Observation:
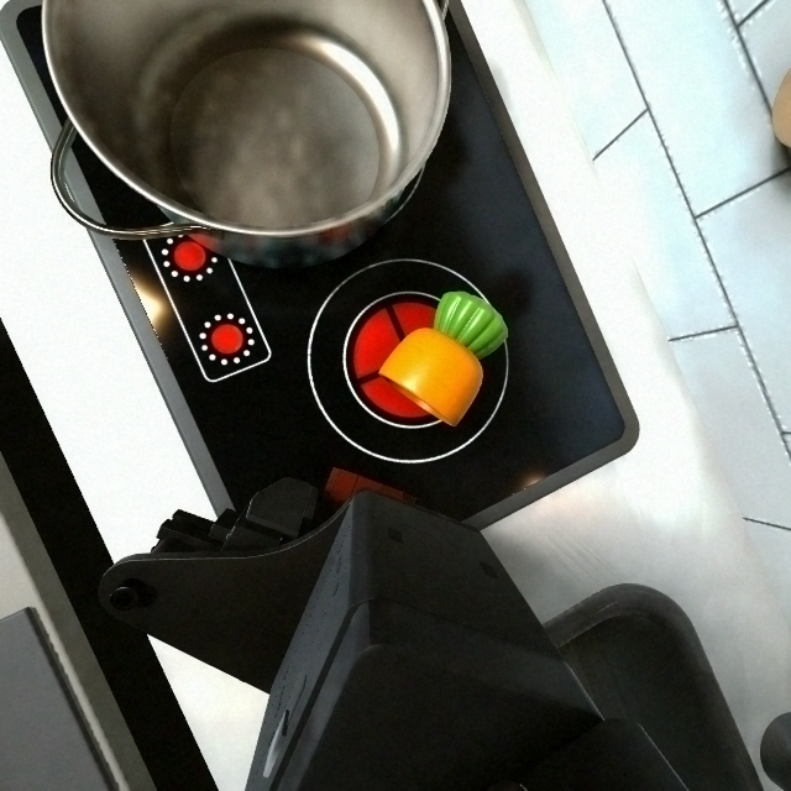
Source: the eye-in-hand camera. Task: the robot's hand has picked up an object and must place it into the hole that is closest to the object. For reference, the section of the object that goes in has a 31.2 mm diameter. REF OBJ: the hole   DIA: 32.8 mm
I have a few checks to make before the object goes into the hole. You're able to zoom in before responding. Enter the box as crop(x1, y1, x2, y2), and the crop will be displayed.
crop(300, 300, 550, 550)
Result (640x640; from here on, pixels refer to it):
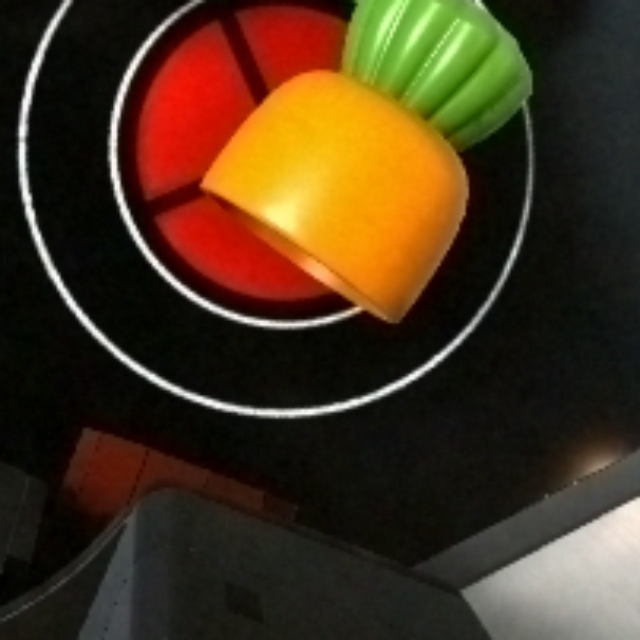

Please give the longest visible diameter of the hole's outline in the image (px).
215 px

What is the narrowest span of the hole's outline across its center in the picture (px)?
13 px

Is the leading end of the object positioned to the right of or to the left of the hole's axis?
right

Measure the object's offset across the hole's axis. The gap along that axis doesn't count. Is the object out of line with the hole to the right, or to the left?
right

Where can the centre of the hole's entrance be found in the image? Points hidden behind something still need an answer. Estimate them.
[297, 255]

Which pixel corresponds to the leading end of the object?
[192, 466]

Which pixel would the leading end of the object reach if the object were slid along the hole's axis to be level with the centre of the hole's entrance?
[330, 271]

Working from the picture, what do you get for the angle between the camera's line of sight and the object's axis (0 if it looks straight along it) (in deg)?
88°

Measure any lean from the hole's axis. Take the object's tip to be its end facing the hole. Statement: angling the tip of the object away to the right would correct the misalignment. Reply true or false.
true

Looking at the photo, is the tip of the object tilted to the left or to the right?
To the left.

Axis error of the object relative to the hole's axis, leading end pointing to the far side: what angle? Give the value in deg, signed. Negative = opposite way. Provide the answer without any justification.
11

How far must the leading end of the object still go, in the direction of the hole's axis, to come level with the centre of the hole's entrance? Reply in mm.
33.4 mm

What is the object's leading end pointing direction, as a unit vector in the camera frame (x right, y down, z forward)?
[0.35, -0.91, 0.24]
